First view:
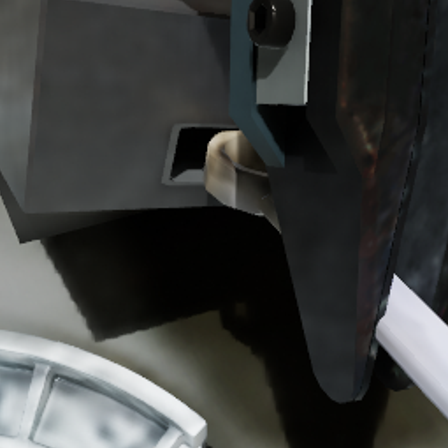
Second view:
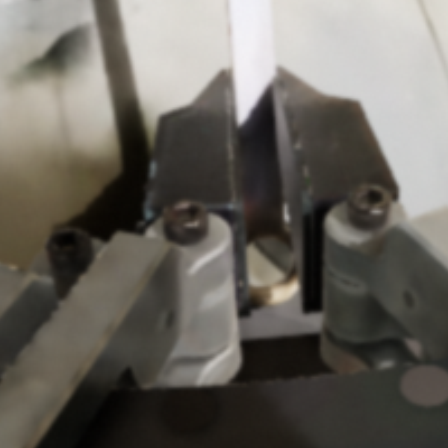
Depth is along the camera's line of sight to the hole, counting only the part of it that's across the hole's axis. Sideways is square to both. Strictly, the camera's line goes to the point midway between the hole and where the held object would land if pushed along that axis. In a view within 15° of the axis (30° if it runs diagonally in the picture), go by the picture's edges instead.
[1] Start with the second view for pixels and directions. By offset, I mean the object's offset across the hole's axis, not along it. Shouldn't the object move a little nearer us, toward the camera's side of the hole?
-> No
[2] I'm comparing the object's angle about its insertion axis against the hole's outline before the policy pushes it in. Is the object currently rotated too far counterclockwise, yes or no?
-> Yes.
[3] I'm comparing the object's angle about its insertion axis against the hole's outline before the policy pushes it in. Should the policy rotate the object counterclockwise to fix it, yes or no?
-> No.
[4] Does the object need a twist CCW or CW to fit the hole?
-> It needs a 3° twist CW.
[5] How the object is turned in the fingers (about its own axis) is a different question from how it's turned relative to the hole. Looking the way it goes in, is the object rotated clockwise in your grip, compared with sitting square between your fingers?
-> No
